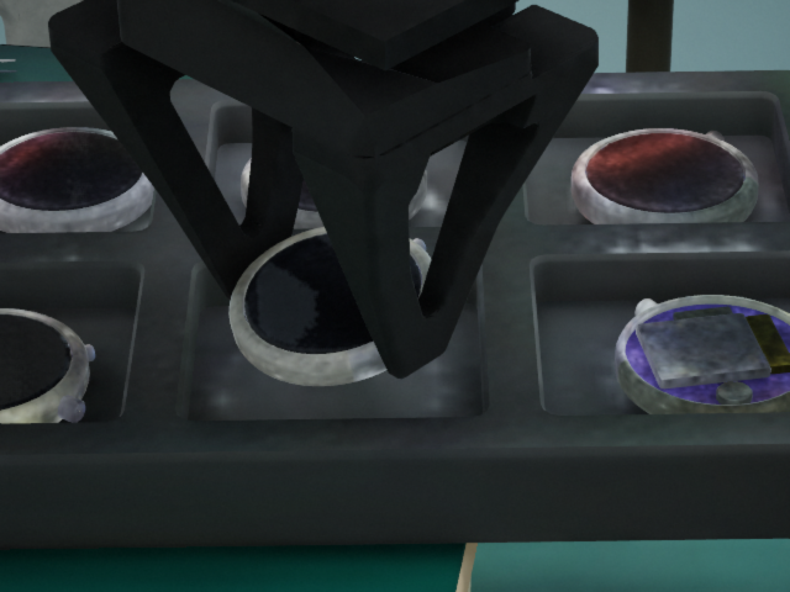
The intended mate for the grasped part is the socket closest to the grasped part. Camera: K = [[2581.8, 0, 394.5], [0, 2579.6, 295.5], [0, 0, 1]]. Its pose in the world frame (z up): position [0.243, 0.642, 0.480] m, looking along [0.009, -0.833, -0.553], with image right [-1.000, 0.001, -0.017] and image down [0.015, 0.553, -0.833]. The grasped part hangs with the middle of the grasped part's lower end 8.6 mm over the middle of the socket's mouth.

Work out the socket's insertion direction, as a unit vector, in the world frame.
[0.00, 0.00, -1.00]
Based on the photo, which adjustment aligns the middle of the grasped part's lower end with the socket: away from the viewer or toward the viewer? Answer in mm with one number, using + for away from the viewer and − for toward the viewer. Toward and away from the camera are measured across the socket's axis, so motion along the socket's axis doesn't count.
6.2
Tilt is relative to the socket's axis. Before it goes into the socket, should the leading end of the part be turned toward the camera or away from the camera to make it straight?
toward
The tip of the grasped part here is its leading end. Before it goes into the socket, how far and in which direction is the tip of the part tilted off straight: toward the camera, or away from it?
9° away from the camera
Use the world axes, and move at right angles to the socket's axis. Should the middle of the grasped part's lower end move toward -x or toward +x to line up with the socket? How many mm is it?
1.2 mm +x
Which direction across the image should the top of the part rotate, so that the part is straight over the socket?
Right
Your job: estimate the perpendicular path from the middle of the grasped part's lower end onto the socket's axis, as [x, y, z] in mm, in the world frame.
[1.2, -6.1, 0.0]
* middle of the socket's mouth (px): [334, 334]
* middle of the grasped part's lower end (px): [338, 317]
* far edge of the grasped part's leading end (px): [333, 249]
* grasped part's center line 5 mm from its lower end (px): [334, 300]
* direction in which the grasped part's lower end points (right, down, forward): [0.16, 0.73, 0.67]
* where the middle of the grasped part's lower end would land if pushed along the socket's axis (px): [339, 350]
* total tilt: 12°
